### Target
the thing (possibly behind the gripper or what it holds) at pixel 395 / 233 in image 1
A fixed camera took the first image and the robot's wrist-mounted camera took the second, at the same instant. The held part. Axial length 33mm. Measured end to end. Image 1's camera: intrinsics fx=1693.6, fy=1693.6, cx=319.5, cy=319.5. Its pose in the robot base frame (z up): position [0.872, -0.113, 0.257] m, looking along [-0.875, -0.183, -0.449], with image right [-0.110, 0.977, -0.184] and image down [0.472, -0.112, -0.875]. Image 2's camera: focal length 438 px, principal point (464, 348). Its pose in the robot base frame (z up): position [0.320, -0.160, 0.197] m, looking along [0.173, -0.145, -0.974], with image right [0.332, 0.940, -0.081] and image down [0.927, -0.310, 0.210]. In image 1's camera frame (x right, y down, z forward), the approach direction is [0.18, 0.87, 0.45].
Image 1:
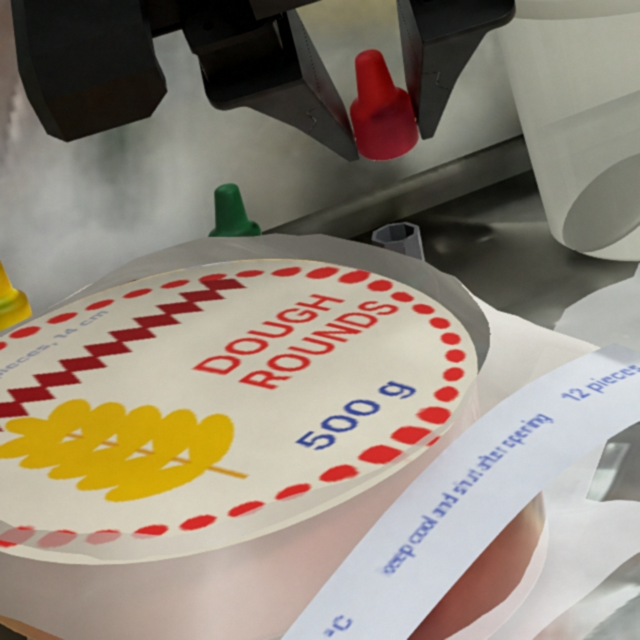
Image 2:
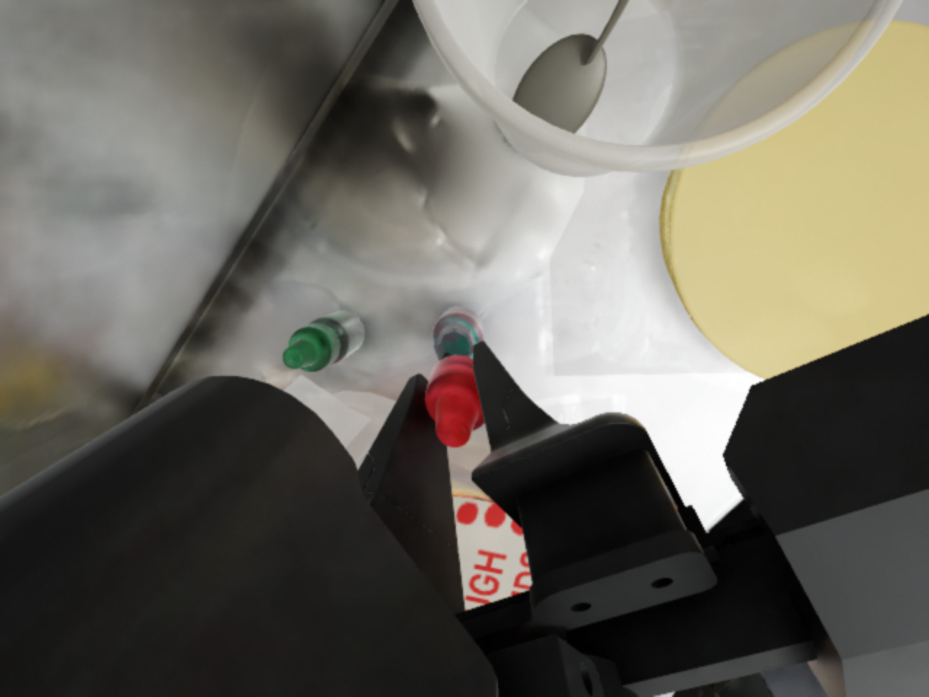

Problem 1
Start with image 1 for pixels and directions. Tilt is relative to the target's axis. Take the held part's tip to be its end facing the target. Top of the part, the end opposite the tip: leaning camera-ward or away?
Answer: Camera-ward
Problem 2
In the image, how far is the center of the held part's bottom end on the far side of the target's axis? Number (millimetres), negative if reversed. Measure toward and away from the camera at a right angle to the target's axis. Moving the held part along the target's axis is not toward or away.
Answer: -7.1
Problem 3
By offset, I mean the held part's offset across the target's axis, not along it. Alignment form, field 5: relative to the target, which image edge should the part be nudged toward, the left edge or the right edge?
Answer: Left edge
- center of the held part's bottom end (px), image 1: (389, 144)
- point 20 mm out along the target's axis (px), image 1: (385, 179)
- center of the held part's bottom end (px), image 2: (461, 382)
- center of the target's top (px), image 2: (453, 347)
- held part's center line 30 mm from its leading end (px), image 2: (450, 429)
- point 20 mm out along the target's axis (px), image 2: (448, 359)
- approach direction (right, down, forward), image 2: [0.08, -0.21, 0.97]
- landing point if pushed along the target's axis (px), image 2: (468, 359)
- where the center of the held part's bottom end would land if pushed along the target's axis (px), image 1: (406, 239)
